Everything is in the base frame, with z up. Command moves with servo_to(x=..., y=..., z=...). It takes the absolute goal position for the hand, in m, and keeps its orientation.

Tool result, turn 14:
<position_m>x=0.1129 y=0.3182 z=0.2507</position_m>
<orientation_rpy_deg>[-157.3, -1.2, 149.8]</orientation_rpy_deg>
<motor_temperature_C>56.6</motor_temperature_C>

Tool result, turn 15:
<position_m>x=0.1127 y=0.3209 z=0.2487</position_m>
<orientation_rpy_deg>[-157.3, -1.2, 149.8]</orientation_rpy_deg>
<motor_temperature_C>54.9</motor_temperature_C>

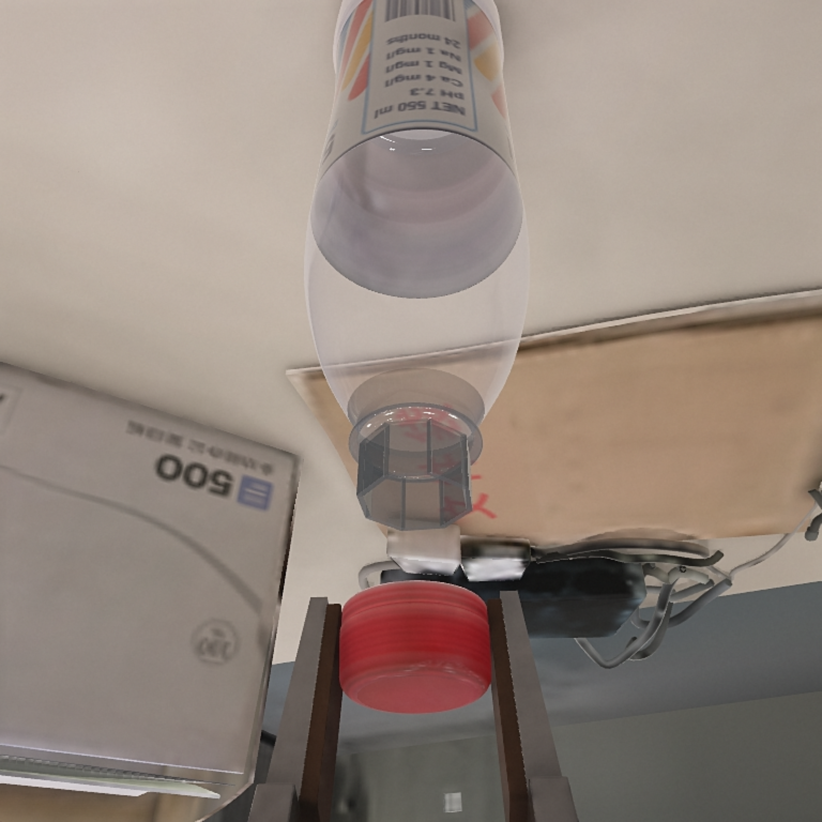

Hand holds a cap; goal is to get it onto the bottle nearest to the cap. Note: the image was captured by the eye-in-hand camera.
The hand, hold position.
servo_to(x=0.1127, y=0.3209, z=0.2487)
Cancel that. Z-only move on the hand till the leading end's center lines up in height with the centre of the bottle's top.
servo_to(x=0.1127, y=0.3209, z=0.2275)
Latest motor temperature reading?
54.9 C
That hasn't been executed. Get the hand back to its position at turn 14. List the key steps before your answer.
Now at x=0.1127 y=0.3209 z=0.2487
Move by x=0.0002 y=-0.0027 z=0.0020
x: 0.1127 + 0.0002 = 0.1129
y: 0.3209 - 0.0027 = 0.3182
z: 0.2487 + 0.0020 = 0.2507
=> servo_to(x=0.1129, y=0.3182, z=0.2507)
